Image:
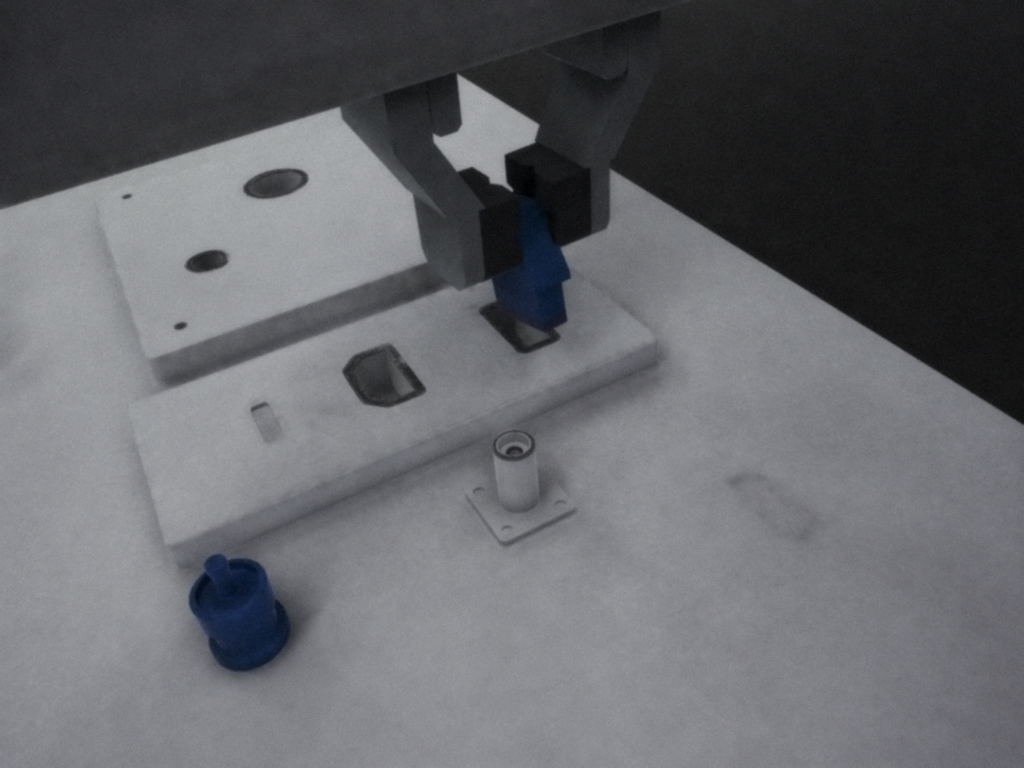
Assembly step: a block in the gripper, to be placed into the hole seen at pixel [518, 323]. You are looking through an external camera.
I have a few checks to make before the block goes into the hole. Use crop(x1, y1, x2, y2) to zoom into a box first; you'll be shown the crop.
crop(350, 160, 660, 470)
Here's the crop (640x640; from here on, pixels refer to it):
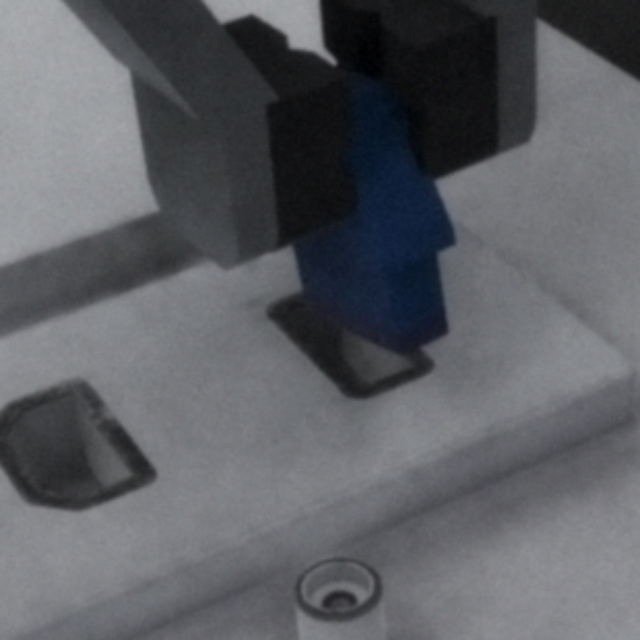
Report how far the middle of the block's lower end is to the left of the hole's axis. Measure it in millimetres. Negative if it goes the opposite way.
-3.4
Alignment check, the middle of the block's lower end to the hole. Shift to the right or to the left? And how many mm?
3.4 mm left
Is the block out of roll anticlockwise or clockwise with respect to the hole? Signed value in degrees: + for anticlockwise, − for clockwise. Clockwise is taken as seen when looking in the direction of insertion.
7
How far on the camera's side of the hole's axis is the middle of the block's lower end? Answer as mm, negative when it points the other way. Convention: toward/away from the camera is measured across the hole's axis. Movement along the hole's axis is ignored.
14.7
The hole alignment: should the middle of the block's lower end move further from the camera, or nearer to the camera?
further
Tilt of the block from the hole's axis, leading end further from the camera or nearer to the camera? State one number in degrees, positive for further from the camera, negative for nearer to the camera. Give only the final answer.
-9
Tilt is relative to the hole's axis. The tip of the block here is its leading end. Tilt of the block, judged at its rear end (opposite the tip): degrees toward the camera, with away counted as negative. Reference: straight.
-9°
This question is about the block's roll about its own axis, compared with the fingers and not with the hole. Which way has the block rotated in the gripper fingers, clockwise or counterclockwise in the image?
Counterclockwise
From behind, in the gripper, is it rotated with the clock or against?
against
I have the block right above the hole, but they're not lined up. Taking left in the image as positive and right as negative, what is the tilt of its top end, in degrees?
5°
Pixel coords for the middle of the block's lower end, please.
(376, 322)
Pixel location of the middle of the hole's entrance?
(348, 336)
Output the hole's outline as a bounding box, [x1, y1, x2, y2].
[283, 289, 417, 387]
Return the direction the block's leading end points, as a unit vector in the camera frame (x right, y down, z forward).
[0.18, 0.85, 0.50]
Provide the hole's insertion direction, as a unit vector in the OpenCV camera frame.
[0.08, 0.77, 0.64]
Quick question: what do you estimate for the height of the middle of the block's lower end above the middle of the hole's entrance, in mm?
12.0
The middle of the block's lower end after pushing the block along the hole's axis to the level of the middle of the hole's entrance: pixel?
(383, 408)
